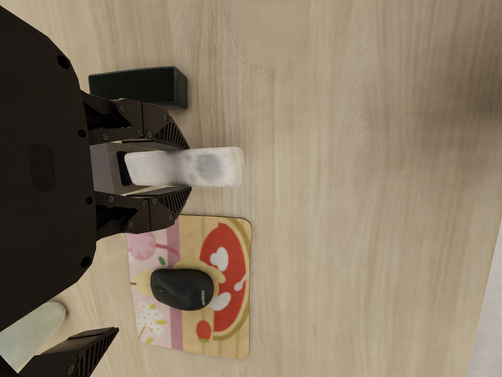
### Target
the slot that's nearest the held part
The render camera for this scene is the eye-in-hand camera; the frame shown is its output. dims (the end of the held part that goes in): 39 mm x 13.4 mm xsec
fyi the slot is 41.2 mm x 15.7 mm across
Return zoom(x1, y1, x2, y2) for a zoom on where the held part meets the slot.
zoom(100, 90, 260, 250)
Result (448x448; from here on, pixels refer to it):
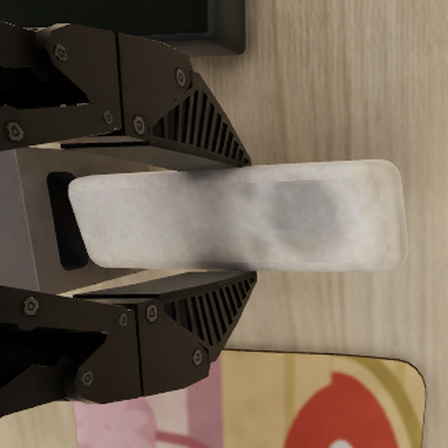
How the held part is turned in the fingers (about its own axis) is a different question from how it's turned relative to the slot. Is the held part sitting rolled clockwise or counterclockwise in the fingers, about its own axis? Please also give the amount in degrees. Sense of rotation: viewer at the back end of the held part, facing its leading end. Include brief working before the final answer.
Across its leading end, its midline runs from (75, 183) to (99, 257)
Square in the fingers, that would run from (84, 183) to (90, 259)
So it's rolled about 15° counterclockwise
Final answer: counterclockwise, 15°
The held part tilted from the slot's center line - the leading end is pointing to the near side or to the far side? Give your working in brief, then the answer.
Leading end at (87, 221)
50 mm back along its center line: (179, 220)
If it were straight, that would be at (195, 219)
The difference has a component of 14.0 px to the near side
At about 1.4 px/mm, that's 14.0 / 1.4 = 10.0 mm
Its back end leans asin(10.0 / 50) = 12° that way, so its leading end points to the far side
Final answer: far side
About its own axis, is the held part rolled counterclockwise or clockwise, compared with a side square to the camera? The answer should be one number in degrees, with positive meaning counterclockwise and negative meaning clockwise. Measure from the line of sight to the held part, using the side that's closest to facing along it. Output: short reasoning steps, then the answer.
Across its leading end, its midline runs from (75, 183) to (99, 257)
Square to the camera, that would run from (83, 183) to (91, 259)
So it's rolled about 14° counterclockwise
Final answer: 14
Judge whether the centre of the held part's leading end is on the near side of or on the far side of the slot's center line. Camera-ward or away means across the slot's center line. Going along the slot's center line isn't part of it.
far side
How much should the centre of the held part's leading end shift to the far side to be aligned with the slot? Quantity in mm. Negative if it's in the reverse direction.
-5.4
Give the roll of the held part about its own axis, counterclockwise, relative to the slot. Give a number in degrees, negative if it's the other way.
10
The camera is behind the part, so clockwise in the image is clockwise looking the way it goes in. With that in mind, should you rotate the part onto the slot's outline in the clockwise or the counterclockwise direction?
Rotate it in the clockwise direction.
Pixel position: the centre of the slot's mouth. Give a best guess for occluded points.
(68, 221)
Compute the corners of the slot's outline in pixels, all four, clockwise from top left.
(45, 171), (75, 171), (89, 266), (61, 272)
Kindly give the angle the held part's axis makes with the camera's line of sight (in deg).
38°
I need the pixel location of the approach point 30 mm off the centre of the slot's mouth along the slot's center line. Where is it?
(134, 219)
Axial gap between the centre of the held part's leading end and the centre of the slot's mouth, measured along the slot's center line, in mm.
4.2 mm
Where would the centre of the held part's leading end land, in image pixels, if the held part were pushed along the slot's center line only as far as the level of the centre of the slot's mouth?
(78, 221)
